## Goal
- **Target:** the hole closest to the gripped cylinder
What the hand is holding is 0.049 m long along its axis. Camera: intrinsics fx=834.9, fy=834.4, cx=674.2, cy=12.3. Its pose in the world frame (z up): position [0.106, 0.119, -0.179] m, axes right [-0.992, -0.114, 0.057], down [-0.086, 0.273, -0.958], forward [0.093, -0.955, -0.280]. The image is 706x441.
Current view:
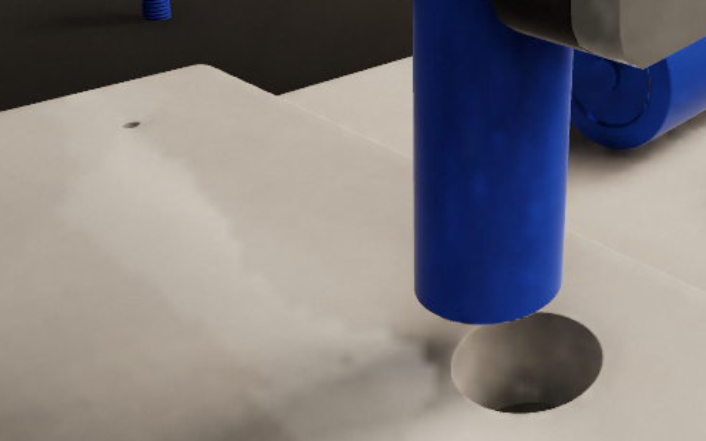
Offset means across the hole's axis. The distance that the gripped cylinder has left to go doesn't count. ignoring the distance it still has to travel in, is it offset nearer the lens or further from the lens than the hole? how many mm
further from the lens, 1 mm
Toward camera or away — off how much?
1 mm away from the camera.
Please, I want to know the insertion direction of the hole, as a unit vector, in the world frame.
[0.00, 0.00, -1.00]
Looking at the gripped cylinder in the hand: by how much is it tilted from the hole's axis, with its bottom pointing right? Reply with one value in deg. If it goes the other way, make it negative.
-1.4
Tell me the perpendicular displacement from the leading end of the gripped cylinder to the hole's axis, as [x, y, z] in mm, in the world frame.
[-4.5, -0.1, 0.0]
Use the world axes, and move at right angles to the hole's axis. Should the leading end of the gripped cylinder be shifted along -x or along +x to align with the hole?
-x
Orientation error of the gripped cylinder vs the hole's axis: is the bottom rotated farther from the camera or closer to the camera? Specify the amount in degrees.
1.0° closer
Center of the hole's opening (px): (528, 357)
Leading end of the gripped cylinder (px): (489, 283)
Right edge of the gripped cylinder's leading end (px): (561, 280)
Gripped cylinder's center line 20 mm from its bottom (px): (493, 116)
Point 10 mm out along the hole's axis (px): (528, 281)
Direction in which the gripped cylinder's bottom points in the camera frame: [-0.08, 0.96, 0.26]
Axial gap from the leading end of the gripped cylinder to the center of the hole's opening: 9 mm
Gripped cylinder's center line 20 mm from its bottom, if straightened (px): (488, 117)
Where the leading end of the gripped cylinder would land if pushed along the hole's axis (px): (489, 353)
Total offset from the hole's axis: 4 mm
